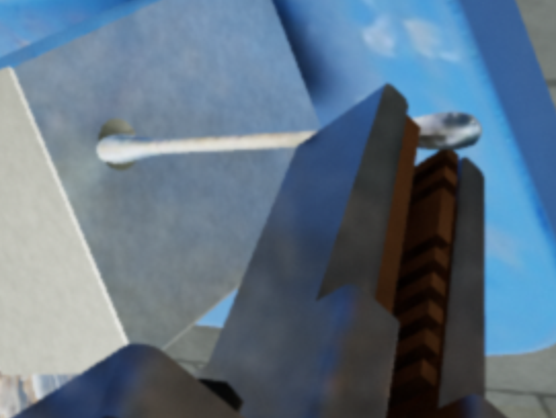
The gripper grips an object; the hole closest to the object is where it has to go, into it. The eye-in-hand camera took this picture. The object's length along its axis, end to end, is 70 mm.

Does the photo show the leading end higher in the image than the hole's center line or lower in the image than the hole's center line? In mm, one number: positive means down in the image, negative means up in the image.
0.2

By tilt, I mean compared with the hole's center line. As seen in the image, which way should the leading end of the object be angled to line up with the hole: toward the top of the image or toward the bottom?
bottom

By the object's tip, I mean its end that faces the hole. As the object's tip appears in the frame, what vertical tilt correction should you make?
Tip tilted down

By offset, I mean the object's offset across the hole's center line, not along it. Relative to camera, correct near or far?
Far

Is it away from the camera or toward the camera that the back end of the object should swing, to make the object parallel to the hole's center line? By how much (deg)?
away, 4 degrees

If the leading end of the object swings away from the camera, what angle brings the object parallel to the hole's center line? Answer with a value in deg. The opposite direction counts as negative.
-4
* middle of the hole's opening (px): (118, 144)
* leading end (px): (101, 149)
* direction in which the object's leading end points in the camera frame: [-0.69, 0.08, 0.72]
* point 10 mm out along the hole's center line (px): (159, 134)
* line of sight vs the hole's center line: 43 degrees
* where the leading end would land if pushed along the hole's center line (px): (96, 150)
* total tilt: 7 degrees
